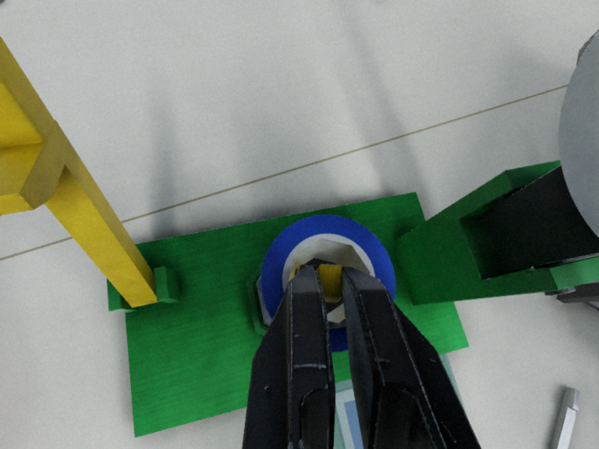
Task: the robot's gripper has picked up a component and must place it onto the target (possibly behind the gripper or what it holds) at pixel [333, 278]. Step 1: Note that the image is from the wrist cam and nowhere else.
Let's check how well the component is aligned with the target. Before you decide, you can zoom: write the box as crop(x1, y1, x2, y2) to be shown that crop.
crop(290, 240, 390, 340)
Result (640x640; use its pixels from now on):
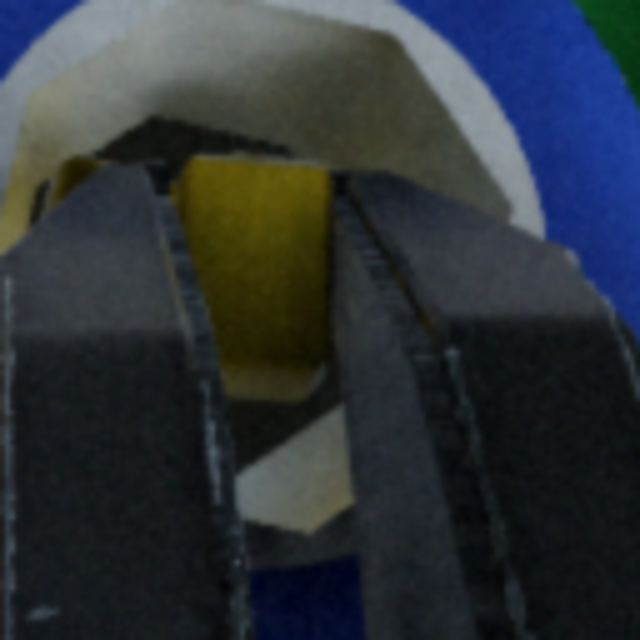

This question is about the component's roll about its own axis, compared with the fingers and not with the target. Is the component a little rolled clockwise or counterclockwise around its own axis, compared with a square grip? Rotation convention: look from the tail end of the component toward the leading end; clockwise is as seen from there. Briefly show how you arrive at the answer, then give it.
Across its leading end, its midline runs from [169, 292] to [319, 304]
Square in the fingers, that would run from [169, 300] to [319, 296]
So it's rolled about 6° clockwise
Answer: Clockwise

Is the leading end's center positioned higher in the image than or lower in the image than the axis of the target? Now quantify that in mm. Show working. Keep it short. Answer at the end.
Leading end at [244, 298], target at [279, 247]
Gap along the axis ≈ 8.7 mm
Pushed straight on, it lands at [217, 314]
Its miss has a component of 66.9 px down in the image
Scale that way ≈ 17.5 px/mm
Offset = 66.9 / 17.5 = 3.8 mm
Answer: 3.8 mm lower

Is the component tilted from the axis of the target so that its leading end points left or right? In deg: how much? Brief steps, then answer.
Leading end at [244, 298]
10 mm back along its center line: [258, 245]
If it were straight, that would be at [281, 277]
The difference has a component of 21.4 px left
At about 20.18 px/mm, that's 21.4 / 20.18 = 1.1 mm
Its tail end leans asin(1.1 / 10) = 6° that way, so its leading end points right
Answer: 6 degrees right

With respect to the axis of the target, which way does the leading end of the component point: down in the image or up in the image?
Down

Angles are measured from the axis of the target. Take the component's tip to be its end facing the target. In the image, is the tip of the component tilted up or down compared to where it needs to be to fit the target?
down

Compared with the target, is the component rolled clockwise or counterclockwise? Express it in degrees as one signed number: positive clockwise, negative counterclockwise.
-2

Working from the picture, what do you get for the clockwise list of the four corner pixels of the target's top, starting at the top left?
[221, 144], [356, 163], [339, 354], [200, 334]

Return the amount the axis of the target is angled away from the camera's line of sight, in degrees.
13

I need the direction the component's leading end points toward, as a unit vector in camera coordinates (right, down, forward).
[0.02, 0.43, 0.90]

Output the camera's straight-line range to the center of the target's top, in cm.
12.2 cm

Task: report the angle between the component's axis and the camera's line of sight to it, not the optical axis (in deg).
15

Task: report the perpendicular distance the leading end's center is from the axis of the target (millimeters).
5.3

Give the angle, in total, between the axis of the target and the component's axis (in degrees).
11
